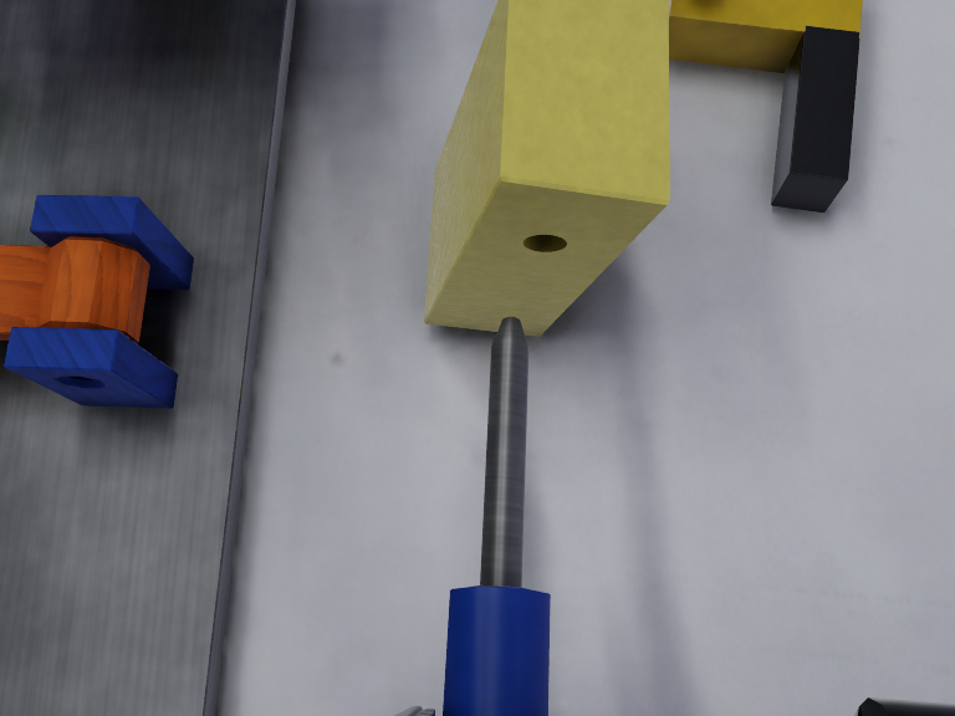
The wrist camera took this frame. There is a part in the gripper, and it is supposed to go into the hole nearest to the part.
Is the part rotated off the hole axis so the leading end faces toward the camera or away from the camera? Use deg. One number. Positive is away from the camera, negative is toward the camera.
7
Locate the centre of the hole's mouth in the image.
[544, 243]
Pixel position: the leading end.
[511, 319]
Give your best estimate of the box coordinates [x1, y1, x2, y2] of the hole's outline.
[522, 234, 566, 252]
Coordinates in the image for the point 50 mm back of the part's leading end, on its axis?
[498, 643]
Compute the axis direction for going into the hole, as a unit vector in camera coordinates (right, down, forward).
[0.05, -0.96, 0.28]
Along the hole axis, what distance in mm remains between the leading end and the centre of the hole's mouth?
13.6 mm
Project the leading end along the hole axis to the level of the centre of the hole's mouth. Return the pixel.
[514, 241]
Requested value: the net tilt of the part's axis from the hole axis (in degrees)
7°
